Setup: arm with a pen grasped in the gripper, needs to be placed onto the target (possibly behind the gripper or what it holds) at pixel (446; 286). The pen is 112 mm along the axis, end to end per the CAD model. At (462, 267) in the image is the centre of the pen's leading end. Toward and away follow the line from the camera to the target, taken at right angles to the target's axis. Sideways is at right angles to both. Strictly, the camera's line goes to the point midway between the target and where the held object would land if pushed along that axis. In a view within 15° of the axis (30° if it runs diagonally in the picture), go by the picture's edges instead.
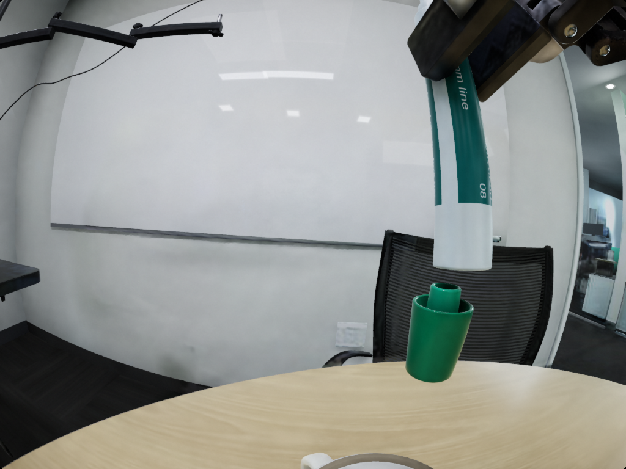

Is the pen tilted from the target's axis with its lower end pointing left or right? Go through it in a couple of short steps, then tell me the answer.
Lower end at (462, 267)
50 mm back along its center line: (454, 109)
If it were straight, that would be at (467, 104)
The difference has a component of 12.7 px left
At about 3.03 px/mm, that's 12.7 / 3.03 = 4.2 mm
Its tail end leans asin(4.2 / 50) = 5° that way, so its lower end points right
Final answer: Right
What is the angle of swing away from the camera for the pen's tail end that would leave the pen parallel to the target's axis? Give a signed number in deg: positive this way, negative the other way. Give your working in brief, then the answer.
If it were straight, the pen would be seen about 81° from end-on
It's seen about 85° from end-on
Its tail end leans 85 - 81 = 4° farther from the camera, so its lower end points closer to the camera
Final answer: -4
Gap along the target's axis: 5.3 mm
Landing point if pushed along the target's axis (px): (459, 285)
